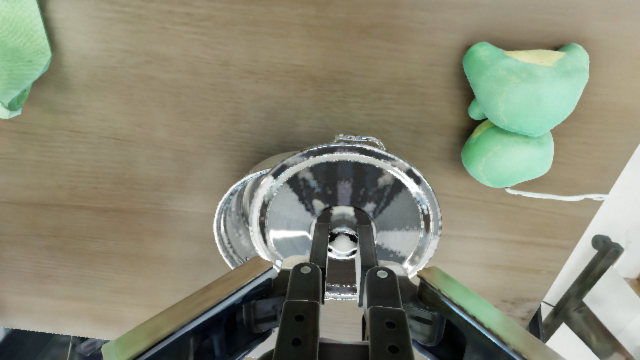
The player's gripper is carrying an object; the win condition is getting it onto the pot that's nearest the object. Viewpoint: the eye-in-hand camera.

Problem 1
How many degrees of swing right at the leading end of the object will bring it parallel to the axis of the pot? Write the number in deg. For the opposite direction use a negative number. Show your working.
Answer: Leading end at (343, 229)
10 mm back along its center line: (342, 241)
If it were straight, that would be at (342, 242)
The difference has a component of 0.1 px right
At about 2.01 px/mm, that's 0.1 / 2.01 = 0.0 mm
Its rear end leans asin(0.0 / 10) = 0° that way
So: 0
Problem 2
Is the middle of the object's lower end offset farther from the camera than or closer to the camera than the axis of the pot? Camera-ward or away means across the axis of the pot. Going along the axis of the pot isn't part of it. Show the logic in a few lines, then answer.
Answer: Leading end at (343, 229), pot at (300, 242)
Gap along the axis ≈ 5.4 mm
Pushed straight on, it lands at (343, 222)
Its miss has a component of 24.8 px closer to the camera
Scale that way ≈ 1.39 px/mm
Offset = 24.8 / 1.39 = 17.8 mm
So: closer
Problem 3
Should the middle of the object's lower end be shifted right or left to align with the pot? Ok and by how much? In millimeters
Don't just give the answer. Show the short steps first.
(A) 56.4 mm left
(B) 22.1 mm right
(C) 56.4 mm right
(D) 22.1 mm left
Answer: Leading end at (343, 229), pot at (300, 242)
Gap along the axis ≈ 5.4 mm
Pushed straight on, it lands at (343, 222)
Its miss has a component of 40.0 px right
Scale that way ≈ 1.81 px/mm
Offset = 40.0 / 1.81 = 22.1 mm
So: D
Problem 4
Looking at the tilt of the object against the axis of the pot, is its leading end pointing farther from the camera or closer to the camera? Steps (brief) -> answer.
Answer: Leading end at (343, 229)
10 mm back along its center line: (342, 241)
If it were straight, that would be at (342, 242)
The difference has a component of 0.8 px closer to the camera
At about 1.52 px/mm, that's 0.8 / 1.52 = 0.5 mm
Its rear end leans asin(0.5 / 10) = 3° that way, so its leading end points farther from the camera
So: farther
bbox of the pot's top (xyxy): [213, 165, 390, 301]
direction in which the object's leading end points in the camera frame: [0.07, -0.48, 0.87]
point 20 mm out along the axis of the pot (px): (295, 268)
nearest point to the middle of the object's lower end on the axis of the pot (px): (299, 248)
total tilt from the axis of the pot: 3 degrees
